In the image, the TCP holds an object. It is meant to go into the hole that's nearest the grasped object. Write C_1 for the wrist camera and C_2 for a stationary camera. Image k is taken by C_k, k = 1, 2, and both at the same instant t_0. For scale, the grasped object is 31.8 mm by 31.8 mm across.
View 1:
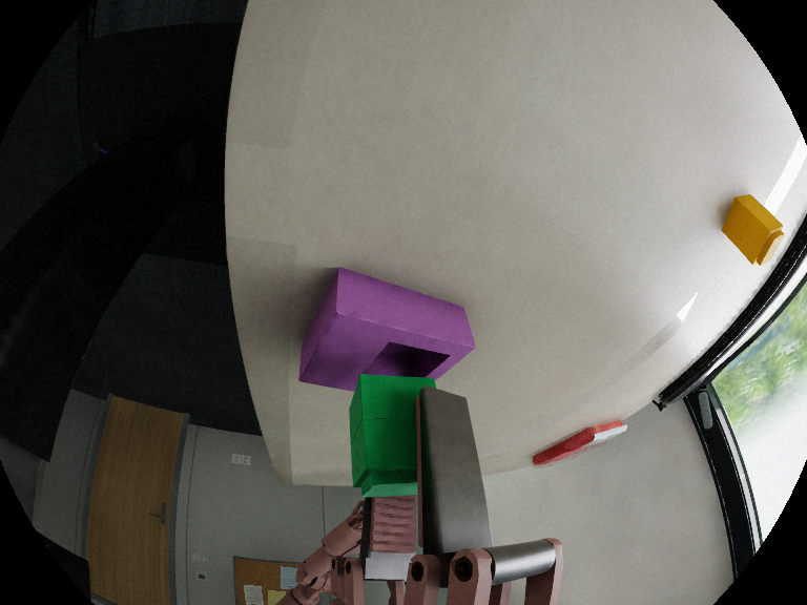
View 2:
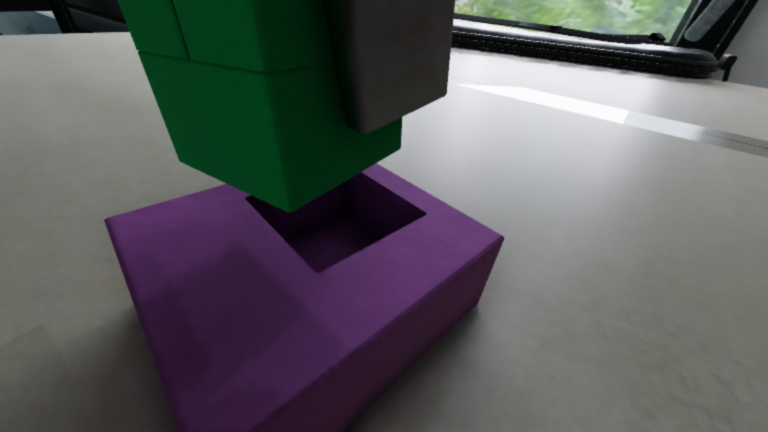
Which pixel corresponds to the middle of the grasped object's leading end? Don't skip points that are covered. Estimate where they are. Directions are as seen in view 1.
(389, 395)
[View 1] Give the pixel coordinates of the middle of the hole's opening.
(403, 366)
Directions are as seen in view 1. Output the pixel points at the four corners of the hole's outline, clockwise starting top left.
(389, 341), (451, 355), (415, 385), (358, 376)
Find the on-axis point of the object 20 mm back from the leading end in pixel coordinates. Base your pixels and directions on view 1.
(394, 436)
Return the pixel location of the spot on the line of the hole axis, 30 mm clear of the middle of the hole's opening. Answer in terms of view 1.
(411, 424)
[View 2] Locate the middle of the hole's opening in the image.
(336, 205)
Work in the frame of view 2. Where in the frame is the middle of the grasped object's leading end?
(296, 154)
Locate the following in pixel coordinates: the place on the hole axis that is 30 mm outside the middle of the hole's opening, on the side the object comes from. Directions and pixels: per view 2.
(335, 82)
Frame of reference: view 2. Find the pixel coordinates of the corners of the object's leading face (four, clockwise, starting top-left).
(178, 161), (300, 121), (402, 148), (290, 214)
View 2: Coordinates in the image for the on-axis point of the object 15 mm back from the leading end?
(284, 76)
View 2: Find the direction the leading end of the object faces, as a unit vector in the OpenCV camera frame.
[-0.02, 0.83, 0.56]
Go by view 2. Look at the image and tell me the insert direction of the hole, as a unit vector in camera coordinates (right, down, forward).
[-0.08, 0.80, 0.59]
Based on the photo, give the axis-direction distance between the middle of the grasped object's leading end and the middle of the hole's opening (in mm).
16.8
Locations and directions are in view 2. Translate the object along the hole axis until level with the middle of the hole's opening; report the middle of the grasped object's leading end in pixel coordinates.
(302, 219)
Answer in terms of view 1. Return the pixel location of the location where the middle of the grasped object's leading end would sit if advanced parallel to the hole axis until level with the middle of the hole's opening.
(386, 363)
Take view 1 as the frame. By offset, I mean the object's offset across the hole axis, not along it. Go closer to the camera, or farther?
Farther.
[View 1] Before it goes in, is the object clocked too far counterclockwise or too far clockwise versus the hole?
counterclockwise
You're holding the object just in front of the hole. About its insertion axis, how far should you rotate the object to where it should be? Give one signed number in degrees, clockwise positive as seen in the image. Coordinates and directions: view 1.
+12.8°
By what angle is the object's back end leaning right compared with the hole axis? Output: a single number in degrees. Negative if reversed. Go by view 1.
+1.0
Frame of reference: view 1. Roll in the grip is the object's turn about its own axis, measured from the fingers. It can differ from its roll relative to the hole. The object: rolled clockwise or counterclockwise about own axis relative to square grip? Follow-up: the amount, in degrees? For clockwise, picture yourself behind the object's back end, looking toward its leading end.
13.6° counterclockwise
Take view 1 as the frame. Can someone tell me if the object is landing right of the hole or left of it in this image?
It's landing left of it.
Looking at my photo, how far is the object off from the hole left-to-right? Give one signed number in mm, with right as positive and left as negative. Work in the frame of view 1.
-8.3 mm
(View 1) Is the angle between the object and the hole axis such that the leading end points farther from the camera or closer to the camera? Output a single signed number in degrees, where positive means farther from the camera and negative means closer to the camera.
+4.2
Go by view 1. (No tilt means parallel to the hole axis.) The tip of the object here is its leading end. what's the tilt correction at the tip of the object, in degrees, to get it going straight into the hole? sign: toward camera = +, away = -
+4.2°
